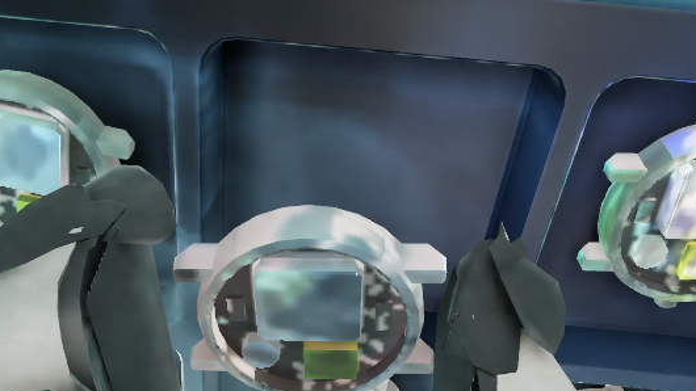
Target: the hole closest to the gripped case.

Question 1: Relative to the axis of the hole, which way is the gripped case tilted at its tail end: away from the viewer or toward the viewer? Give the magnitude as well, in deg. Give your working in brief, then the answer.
Leading end at (311, 290)
10 mm back along its center line: (308, 329)
If it were straight, that would be at (308, 326)
The difference has a component of 3.0 px away from the viewer
At about 4.79 px/mm, that's 3.0 / 4.79 = 0.6 mm
Its tail end leans asin(0.6 / 10) = 3° that way, so its leading end points toward the viewer
Final answer: 3 degrees away
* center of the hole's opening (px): (360, 219)
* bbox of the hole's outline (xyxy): [200, 35, 573, 356]
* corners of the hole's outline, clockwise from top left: (200, 35), (573, 70), (479, 356), (202, 329)
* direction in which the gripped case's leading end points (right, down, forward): [0.07, -0.72, 0.69]
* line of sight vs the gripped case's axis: 40 degrees
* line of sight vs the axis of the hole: 31 degrees
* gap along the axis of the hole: 23.6 mm
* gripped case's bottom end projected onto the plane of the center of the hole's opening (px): (316, 218)
